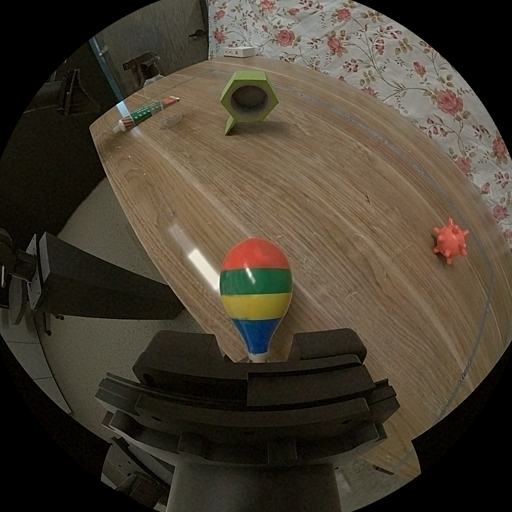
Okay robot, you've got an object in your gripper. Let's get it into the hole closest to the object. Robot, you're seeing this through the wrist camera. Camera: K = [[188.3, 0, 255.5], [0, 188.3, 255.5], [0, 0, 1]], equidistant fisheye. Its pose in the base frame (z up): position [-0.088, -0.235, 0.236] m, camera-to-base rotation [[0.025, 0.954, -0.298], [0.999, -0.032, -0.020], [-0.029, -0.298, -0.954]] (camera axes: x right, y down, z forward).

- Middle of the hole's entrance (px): [249, 101]
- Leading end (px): [254, 238]
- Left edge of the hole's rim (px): [230, 102]
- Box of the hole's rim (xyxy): [230, 85, 268, 115]
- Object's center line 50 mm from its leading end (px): [256, 300]
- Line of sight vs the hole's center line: 26°
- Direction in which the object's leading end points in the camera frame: [-0.03, -0.98, 0.18]
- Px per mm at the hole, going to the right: 0.7
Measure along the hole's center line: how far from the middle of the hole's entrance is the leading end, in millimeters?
Unclear from this far: probably 220 to 253 mm. A closer look would settle it.
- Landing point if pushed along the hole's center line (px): [251, 103]
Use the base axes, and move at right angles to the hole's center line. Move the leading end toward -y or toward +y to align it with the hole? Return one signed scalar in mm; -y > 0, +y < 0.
+3.2
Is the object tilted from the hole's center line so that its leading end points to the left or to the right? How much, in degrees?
0°
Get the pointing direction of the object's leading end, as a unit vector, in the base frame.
[-0.99, 0.00, 0.13]
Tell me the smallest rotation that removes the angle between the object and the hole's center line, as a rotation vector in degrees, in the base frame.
[0, -7, 0]
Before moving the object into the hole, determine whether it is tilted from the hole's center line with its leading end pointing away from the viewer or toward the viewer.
Toward
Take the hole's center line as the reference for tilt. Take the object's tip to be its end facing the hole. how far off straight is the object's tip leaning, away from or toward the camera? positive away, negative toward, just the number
-7°
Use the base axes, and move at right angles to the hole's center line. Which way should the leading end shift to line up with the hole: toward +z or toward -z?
+z
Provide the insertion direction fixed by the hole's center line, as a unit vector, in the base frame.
[-1.00, 0.00, 0.00]
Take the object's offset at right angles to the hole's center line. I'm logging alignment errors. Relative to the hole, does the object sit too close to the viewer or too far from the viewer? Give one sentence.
It sits too far from the viewer.
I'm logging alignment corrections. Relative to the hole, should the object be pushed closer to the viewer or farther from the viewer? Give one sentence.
It should be pushed closer to the viewer.
